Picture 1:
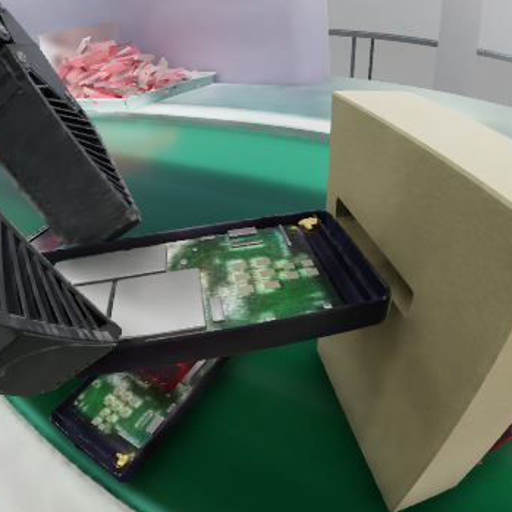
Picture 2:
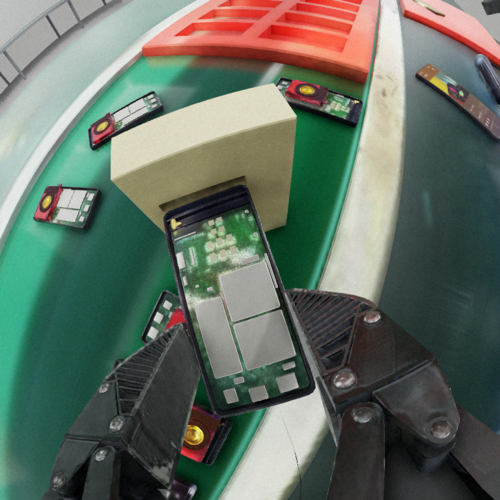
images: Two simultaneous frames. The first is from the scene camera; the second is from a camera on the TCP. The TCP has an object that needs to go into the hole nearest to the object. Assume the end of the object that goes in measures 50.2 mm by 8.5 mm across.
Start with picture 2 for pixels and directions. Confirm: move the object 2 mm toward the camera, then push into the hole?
No. Turn the object 3 degrees clockwise, as seen from its back end. Then make that move, and guide it straight in.
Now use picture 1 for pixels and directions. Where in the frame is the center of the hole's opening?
(367, 248)
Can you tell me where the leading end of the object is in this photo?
(356, 256)
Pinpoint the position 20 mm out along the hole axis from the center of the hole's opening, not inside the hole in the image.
(300, 259)
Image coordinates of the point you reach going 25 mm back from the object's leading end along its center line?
(271, 271)
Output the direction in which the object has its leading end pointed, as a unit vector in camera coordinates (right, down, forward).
[0.95, -0.15, 0.26]
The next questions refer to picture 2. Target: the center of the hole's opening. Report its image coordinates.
(202, 194)
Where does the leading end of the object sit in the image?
(204, 200)
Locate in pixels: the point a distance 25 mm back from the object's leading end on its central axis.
(215, 240)
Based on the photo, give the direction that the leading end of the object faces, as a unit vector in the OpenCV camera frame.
[-0.30, -0.90, 0.31]
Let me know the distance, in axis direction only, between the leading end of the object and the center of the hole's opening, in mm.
3
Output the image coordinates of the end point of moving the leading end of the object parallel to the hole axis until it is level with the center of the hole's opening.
(203, 196)
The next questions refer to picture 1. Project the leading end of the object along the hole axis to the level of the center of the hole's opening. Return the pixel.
(366, 254)
